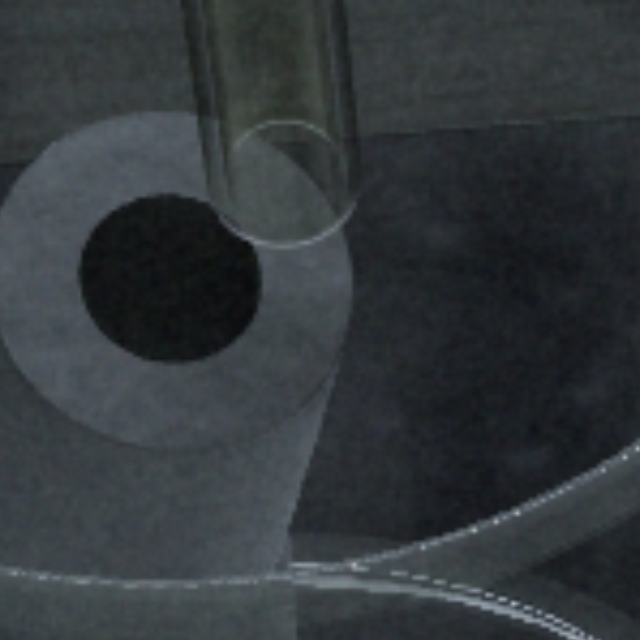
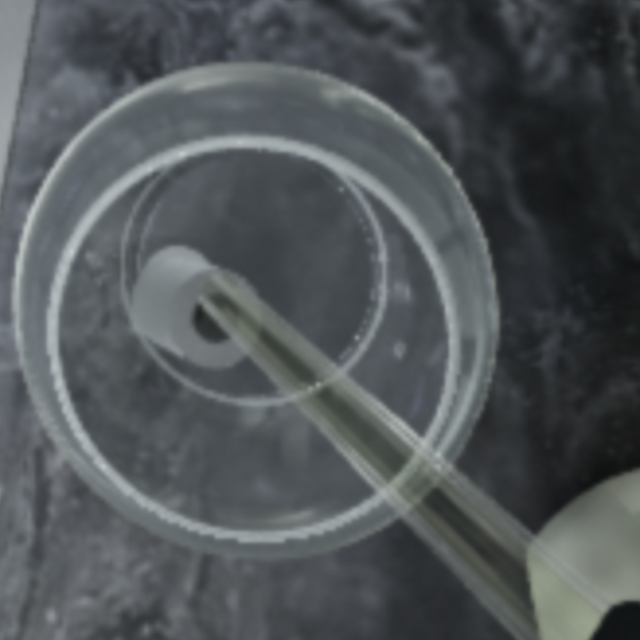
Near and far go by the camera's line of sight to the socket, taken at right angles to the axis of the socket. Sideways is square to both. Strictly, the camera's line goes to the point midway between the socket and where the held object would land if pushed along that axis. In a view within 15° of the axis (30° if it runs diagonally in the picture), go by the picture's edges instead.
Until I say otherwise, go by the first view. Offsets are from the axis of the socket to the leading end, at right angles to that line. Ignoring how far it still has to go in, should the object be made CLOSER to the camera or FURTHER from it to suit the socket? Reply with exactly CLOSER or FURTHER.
CLOSER

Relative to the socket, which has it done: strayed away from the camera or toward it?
away

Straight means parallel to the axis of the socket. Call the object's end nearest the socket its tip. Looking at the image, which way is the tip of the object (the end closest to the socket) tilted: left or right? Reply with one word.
right

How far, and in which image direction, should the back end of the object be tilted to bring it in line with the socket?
9° to the right

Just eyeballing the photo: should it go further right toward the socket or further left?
It should go further left.
